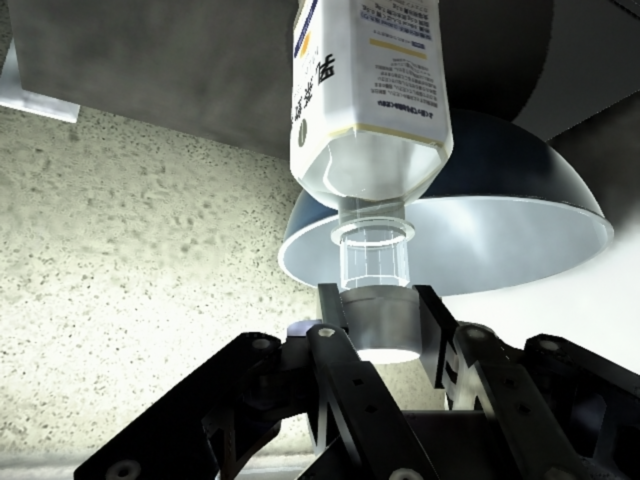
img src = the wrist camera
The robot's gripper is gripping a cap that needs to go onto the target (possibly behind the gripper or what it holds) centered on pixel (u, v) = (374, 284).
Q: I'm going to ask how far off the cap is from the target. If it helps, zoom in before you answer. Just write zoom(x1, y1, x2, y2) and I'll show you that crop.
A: zoom(290, 240, 450, 400)
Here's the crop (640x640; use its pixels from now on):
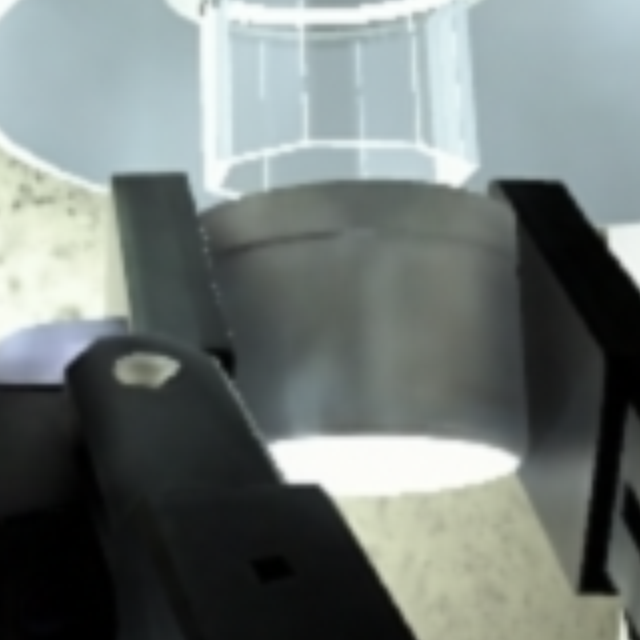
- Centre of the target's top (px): [337, 178]
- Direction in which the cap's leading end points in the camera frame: [0.00, -0.90, 0.43]
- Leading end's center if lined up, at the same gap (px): [339, 237]
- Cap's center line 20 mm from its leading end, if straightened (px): [353, 453]
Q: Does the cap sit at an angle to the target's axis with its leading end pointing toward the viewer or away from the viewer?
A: Away
